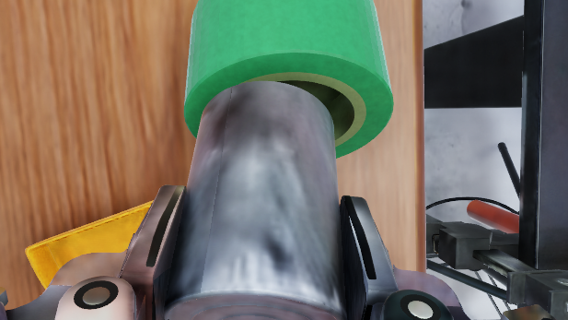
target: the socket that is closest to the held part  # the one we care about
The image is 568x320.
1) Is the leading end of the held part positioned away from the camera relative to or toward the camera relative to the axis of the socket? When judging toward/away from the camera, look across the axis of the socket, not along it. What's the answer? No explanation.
Toward
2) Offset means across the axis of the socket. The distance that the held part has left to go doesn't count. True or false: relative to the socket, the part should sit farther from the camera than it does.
True
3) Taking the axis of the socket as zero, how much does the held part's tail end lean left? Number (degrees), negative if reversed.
3
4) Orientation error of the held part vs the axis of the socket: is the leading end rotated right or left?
Right
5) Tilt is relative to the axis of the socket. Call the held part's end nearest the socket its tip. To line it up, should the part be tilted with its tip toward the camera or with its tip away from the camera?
Tilt it 11° with its tip toward the camera.
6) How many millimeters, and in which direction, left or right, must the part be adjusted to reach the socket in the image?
7.4 mm, right
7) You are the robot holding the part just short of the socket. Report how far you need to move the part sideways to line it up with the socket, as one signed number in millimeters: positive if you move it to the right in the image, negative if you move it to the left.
+7.4 mm
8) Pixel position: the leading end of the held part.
[267, 131]
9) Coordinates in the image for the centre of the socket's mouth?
[288, 121]
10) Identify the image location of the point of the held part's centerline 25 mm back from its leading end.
[262, 196]
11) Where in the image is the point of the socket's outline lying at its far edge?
[288, 152]
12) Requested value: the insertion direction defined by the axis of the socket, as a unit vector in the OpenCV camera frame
[-0.03, -0.88, 0.48]
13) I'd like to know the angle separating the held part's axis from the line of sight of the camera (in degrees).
48
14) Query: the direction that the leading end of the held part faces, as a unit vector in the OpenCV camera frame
[0.04, -0.77, 0.64]
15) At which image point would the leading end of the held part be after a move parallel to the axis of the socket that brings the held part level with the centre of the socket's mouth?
[266, 102]
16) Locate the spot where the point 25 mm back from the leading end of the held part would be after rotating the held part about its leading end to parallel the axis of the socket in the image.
[268, 204]
